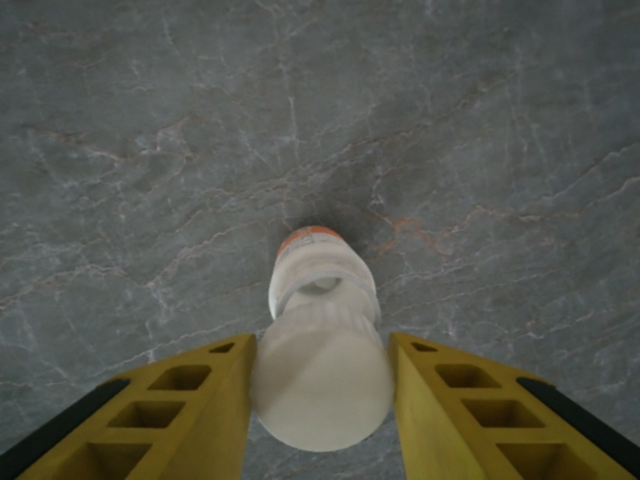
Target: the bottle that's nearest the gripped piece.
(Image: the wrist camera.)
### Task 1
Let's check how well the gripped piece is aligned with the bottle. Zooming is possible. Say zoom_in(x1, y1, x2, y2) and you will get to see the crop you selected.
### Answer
zoom_in(130, 170, 440, 480)
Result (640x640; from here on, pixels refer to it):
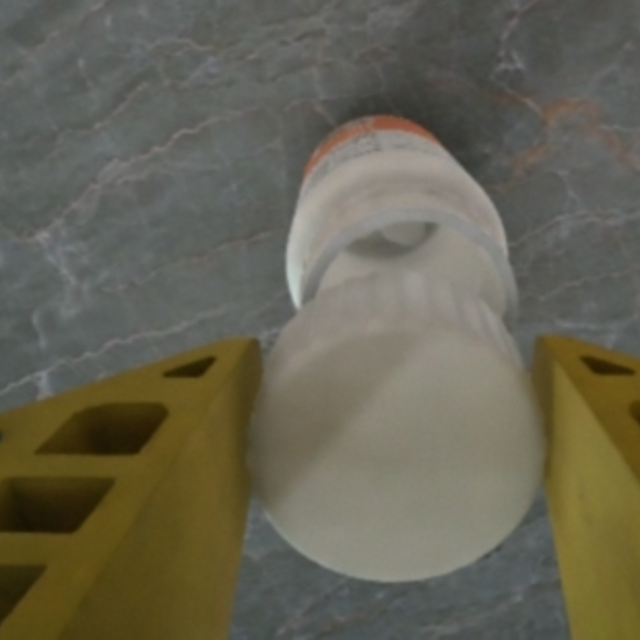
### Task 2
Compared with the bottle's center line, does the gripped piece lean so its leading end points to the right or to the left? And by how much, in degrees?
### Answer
3.0 degrees right
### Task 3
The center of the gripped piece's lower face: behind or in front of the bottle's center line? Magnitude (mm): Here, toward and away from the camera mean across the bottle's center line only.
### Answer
11 mm behind
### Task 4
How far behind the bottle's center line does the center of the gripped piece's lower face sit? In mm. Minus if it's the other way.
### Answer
11
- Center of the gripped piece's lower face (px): [394, 392]
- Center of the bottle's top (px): [411, 314]
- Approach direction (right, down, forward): [-0.08, -0.18, 0.98]
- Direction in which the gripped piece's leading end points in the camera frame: [-0.02, -0.19, 0.98]
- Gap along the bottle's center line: 3 mm
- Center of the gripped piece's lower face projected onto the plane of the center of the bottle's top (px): [393, 383]
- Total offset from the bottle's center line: 12 mm
